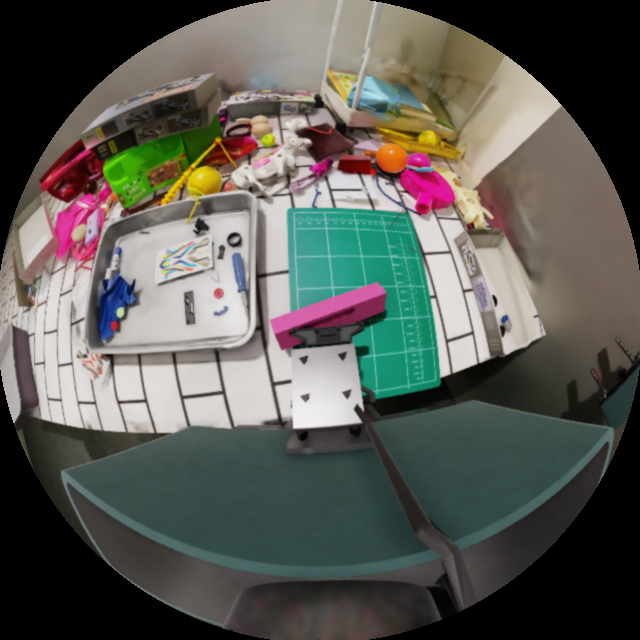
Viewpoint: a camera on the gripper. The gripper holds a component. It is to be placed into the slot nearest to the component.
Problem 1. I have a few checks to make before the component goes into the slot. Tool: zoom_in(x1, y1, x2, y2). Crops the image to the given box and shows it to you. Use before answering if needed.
zoom_in(230, 260, 380, 410)
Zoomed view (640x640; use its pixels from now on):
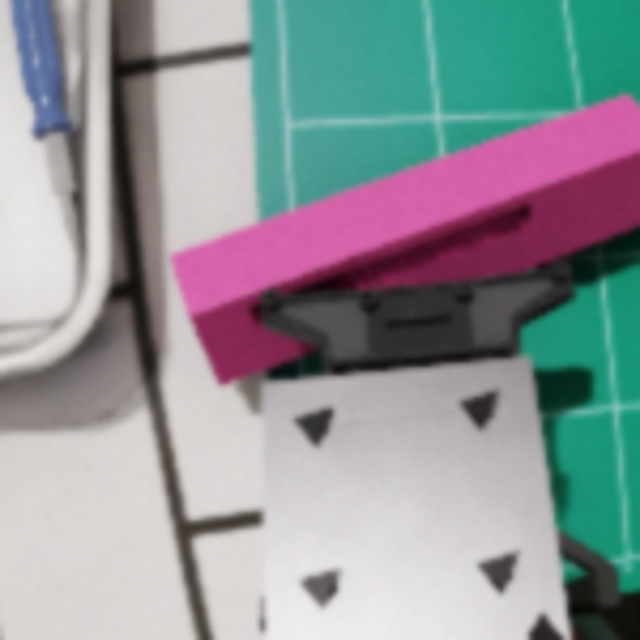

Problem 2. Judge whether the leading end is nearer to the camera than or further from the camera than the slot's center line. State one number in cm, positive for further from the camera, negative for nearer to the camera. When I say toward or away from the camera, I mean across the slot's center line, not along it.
-1.0

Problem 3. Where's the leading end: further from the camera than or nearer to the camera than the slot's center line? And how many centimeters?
nearer, 1.0 cm

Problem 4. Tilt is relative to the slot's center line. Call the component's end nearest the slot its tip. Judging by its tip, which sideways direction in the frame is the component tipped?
Right

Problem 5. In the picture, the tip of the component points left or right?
right
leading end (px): (415, 282)
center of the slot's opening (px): (395, 264)
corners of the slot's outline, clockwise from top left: (248, 307), (530, 202), (530, 225), (255, 328)
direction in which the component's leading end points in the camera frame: [-0.04, -0.74, 0.67]
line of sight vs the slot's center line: 51 degrees
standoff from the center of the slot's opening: 1.6 cm
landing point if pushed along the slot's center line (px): (392, 240)
